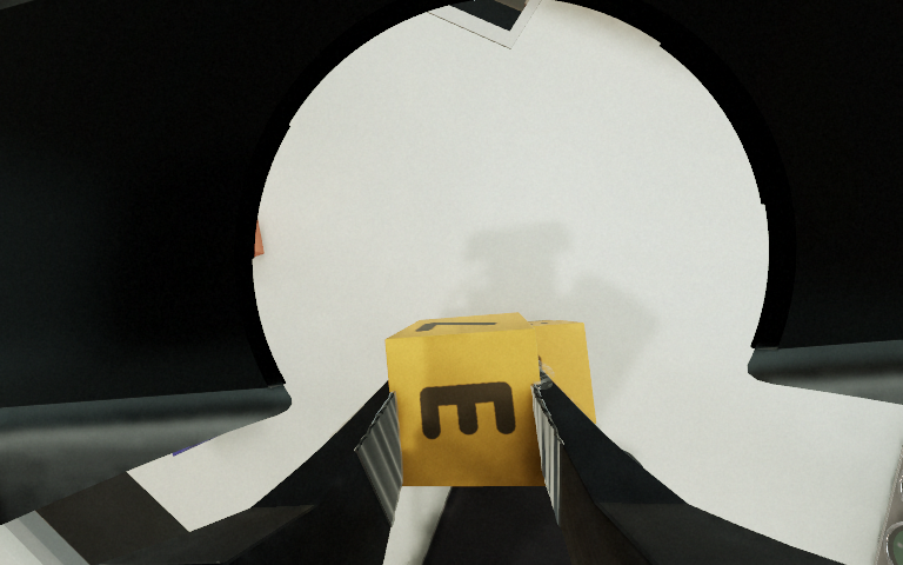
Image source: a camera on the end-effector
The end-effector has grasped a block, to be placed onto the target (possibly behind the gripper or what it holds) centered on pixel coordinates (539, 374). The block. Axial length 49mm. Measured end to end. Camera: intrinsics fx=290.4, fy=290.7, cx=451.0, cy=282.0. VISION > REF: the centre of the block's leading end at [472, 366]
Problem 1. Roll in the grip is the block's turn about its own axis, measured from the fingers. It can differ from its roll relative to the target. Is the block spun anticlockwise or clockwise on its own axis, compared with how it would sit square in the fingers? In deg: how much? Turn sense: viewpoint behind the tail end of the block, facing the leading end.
Clockwise, 1 deg
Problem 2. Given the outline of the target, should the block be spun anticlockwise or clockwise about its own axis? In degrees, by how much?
0 deg
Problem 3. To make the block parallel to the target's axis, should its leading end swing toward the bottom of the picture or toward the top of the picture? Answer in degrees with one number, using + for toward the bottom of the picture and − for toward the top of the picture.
+6
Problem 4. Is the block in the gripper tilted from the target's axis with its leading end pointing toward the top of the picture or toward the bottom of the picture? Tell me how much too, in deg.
Up, 6 deg
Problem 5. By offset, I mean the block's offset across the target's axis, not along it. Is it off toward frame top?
Yes
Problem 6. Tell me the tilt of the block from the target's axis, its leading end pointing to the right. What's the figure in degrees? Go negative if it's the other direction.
0
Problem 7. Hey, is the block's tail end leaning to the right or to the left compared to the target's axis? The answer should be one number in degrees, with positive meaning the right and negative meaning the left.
0
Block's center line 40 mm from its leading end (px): [466, 398]
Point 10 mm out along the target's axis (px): [543, 379]
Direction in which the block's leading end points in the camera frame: [0.13, 0.00, 0.99]
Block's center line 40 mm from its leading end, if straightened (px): [465, 386]
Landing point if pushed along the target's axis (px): [473, 362]
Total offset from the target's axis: 33.8 mm
